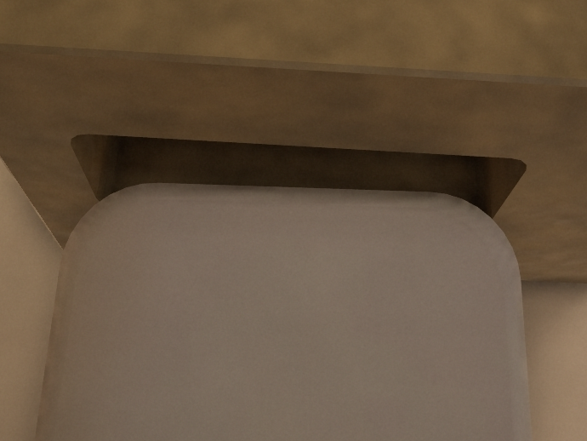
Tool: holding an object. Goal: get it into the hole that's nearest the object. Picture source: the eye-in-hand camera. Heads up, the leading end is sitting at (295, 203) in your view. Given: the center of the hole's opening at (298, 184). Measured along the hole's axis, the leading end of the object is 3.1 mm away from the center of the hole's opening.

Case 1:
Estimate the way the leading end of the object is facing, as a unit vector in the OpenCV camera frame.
[0.03, -0.93, 0.36]
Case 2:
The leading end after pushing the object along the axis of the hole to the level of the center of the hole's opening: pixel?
(296, 182)
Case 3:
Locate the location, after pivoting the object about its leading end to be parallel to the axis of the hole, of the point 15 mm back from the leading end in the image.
(289, 313)
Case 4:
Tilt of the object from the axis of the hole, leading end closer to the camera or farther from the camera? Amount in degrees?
8° closer
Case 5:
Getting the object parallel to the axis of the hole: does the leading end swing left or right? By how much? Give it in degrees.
1° right
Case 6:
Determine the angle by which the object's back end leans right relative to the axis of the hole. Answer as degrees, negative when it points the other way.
1
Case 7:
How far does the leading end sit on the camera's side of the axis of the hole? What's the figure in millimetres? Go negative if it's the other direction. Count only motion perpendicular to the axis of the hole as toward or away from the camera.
0.6
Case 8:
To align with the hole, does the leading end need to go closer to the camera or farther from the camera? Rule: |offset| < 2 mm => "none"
none
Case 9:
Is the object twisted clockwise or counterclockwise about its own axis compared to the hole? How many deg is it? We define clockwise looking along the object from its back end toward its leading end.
1° counterclockwise
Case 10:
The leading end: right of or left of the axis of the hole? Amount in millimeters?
0.3 mm left
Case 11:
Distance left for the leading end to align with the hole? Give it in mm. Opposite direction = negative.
-0.3
